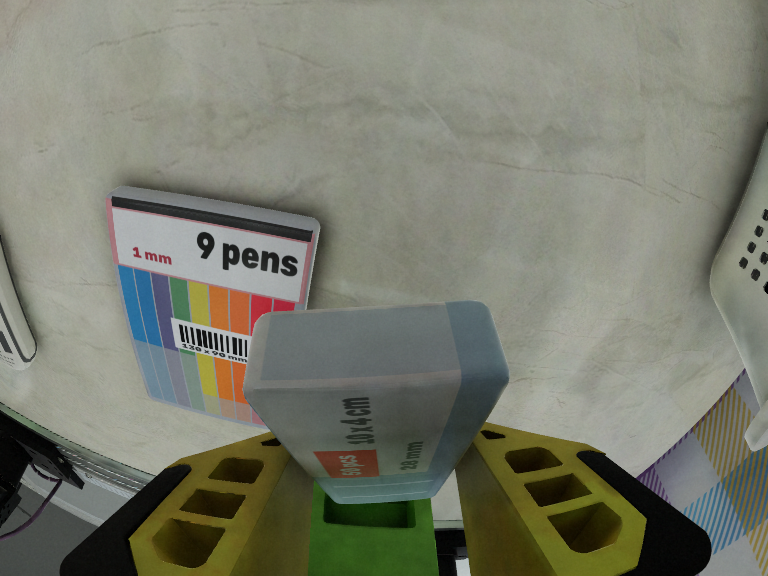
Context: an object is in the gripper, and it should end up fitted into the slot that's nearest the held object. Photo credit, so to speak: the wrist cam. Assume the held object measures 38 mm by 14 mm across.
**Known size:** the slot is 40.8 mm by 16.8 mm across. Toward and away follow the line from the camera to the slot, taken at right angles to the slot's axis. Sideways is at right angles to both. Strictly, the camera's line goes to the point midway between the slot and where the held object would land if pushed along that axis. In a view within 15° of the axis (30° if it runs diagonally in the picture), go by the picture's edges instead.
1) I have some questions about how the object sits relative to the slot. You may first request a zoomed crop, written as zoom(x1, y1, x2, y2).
zoom(290, 146, 720, 576)
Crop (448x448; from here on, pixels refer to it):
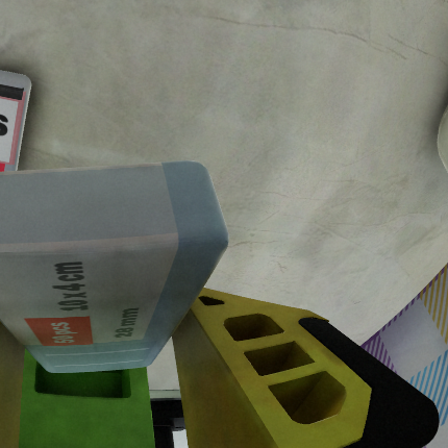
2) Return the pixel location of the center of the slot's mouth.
(83, 378)
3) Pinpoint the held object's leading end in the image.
(98, 353)
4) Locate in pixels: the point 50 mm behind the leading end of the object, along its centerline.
(95, 316)
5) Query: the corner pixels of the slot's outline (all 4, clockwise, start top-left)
(36, 356), (128, 364), (131, 398), (34, 392)
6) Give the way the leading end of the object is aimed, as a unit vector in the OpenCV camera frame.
[0.02, 0.69, 0.73]
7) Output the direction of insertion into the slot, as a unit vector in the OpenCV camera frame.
[-0.24, 0.81, 0.53]
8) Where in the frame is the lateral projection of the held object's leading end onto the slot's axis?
(97, 357)
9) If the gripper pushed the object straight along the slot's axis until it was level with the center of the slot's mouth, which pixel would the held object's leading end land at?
(84, 376)
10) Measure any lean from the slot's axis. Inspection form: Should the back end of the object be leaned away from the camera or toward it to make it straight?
The back end should be leaned 19° away from the camera.
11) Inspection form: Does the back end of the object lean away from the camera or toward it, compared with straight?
The back end leans 19° toward the camera.
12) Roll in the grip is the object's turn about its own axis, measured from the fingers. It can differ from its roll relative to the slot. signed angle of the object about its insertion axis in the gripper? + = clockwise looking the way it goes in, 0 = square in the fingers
-2°
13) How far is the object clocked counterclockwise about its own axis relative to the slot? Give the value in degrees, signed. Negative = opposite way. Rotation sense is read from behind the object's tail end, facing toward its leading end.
4
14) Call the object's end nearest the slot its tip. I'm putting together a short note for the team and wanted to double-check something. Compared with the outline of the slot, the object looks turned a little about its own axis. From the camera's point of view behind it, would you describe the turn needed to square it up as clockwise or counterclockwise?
Clockwise
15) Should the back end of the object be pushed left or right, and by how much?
Right, 6°
